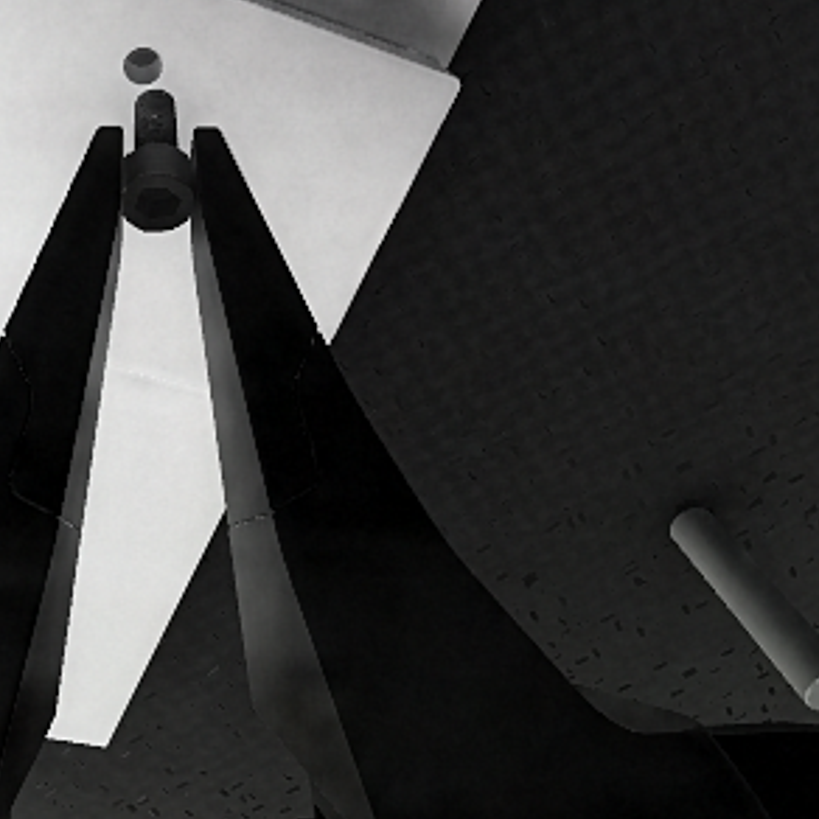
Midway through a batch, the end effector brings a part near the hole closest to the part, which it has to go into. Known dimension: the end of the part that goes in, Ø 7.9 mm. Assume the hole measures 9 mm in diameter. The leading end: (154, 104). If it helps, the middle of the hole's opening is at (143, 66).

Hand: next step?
Tilt the part's back end 2.4 degrees right and 12.3 degrees closer to the camera, pivoting on its leading end. Move the part 1.7 mm left. Then guide it straight in.
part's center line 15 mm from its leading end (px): (156, 152)
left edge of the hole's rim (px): (123, 68)
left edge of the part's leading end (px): (134, 105)
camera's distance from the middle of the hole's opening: 15.2 cm
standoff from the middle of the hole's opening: 25.3 mm
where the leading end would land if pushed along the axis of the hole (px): (150, 64)
